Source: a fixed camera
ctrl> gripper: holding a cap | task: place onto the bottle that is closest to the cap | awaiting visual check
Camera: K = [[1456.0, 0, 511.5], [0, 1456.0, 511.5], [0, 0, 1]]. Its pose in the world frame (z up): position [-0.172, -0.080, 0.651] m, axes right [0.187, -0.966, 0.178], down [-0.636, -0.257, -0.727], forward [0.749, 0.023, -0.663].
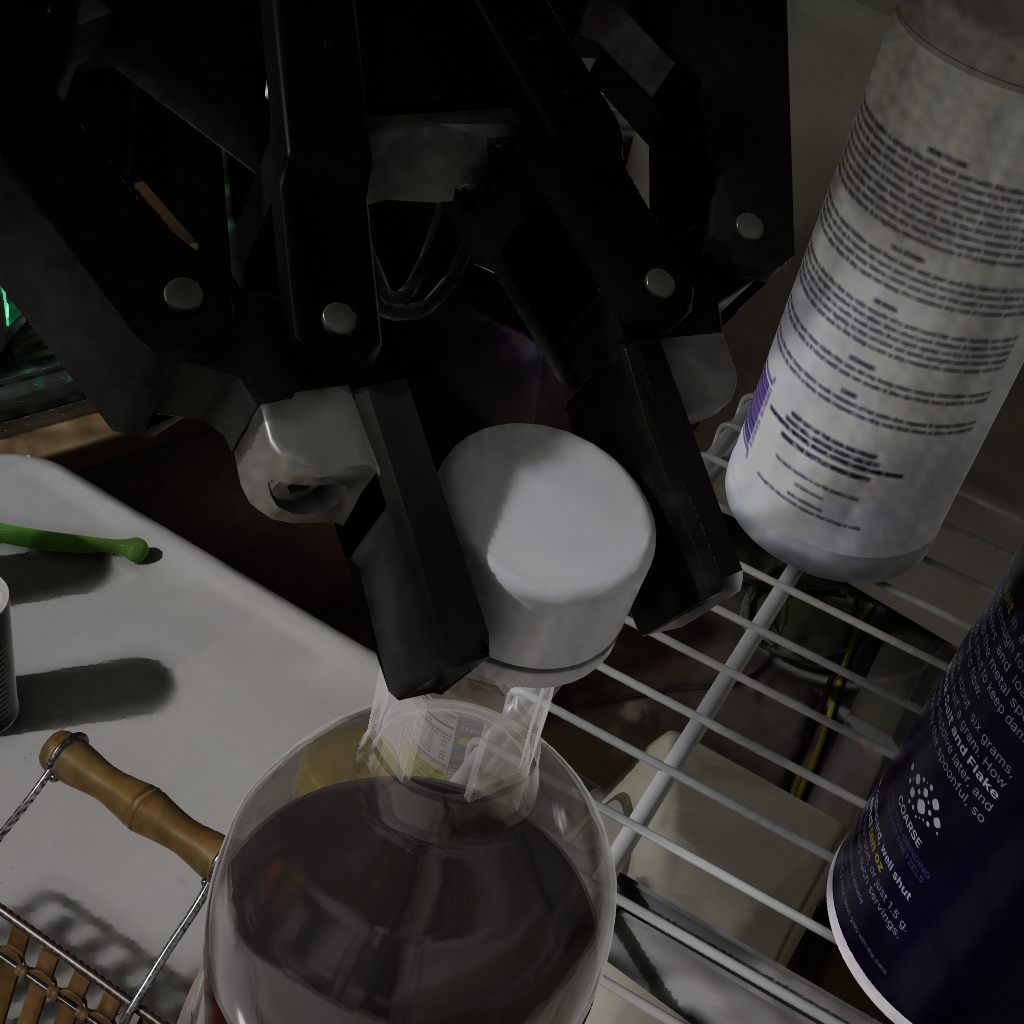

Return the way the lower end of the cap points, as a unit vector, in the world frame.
[0.10, 0.10, -0.99]
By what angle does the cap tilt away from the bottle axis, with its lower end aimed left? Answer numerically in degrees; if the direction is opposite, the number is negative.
6
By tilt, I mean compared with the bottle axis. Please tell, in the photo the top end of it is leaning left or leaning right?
right
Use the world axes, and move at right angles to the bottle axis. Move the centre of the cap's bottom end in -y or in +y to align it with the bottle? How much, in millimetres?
+y, 3.3 mm
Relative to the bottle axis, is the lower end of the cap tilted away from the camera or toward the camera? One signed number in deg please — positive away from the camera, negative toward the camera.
6
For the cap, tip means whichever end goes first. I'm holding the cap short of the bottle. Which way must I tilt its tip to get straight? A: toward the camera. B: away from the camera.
A
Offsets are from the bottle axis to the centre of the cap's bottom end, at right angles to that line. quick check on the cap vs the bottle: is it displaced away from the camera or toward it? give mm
away from the camera, 4.1 mm
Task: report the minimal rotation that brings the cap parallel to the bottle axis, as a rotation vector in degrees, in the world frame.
[-6, 6, 0]
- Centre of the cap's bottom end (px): (513, 594)
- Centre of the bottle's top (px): (473, 655)
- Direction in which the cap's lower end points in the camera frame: [-0.26, 0.63, 0.73]
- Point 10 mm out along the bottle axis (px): (485, 607)
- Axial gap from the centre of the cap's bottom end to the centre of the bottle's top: 9.9 mm
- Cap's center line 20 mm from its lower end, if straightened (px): (540, 490)
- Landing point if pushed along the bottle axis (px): (501, 641)
